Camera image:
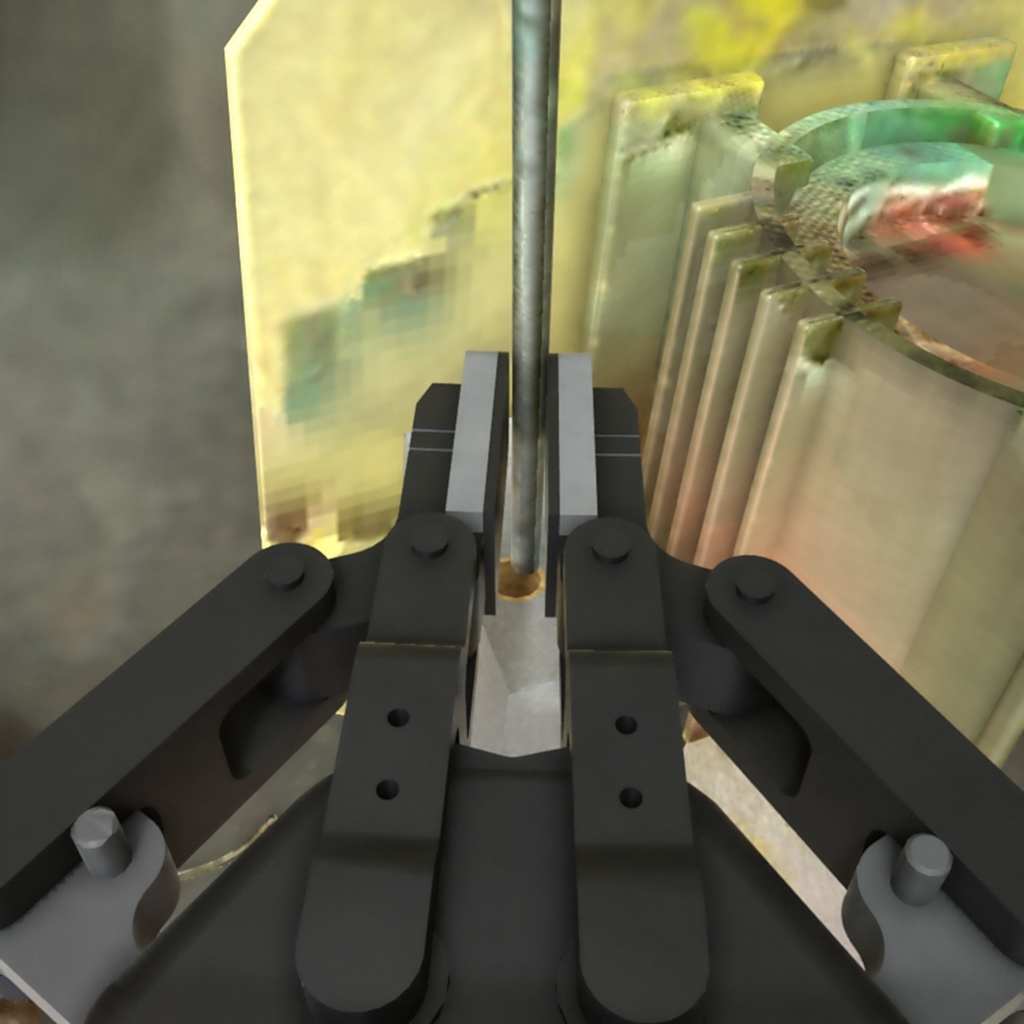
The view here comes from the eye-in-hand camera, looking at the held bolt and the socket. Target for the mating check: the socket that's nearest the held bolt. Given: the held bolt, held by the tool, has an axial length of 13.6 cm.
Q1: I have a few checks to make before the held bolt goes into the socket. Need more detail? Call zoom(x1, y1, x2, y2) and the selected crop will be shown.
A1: zoom(400, 410, 640, 650)
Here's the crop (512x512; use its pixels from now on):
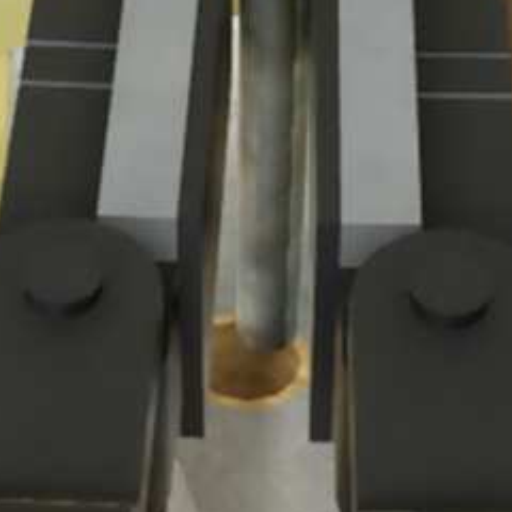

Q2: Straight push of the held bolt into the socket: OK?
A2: No. Tilt the held bolt's rear end 3° to the right and 14° away from the viewer, pivoting on its leading end. Shift the held bolt 1.8 mm to the left and 1.8 mm toward the viewer. Then slide it straight in.
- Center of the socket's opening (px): (244, 360)
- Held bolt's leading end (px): (268, 325)
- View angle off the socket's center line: 45°
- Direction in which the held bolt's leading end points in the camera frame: [0.00, 0.57, 0.82]
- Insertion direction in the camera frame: [-0.08, 0.74, 0.67]
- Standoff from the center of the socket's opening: 3.0 mm
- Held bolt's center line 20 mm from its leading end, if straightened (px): (287, 161)
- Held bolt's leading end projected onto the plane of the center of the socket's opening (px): (265, 349)
